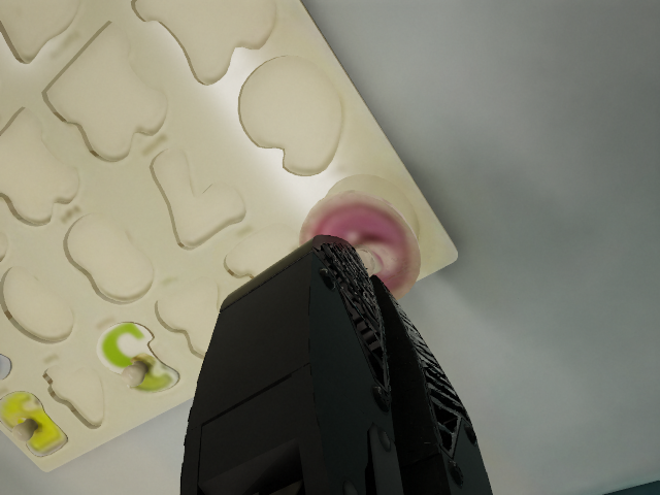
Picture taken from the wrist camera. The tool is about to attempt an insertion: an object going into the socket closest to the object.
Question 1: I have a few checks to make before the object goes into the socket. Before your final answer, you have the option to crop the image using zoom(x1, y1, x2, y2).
zoom(230, 70, 460, 300)
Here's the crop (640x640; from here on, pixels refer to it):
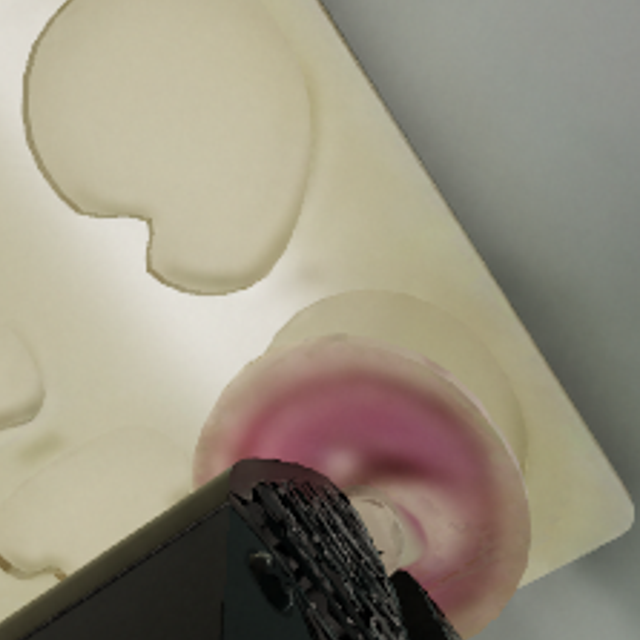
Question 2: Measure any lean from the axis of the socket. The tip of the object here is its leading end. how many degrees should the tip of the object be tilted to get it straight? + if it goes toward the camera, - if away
-4°
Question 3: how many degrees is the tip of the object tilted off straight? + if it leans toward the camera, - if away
+4°
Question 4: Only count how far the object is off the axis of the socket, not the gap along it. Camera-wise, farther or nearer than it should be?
Nearer
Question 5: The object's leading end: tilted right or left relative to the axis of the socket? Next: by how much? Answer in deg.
left, 2°
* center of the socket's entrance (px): (387, 434)
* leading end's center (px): (366, 497)
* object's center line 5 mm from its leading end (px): (362, 515)
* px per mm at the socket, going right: 6.6
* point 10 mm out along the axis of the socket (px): (381, 456)
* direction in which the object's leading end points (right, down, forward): [0.15, -0.44, 0.89]
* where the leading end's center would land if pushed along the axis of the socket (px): (389, 411)
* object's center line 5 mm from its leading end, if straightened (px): (361, 512)
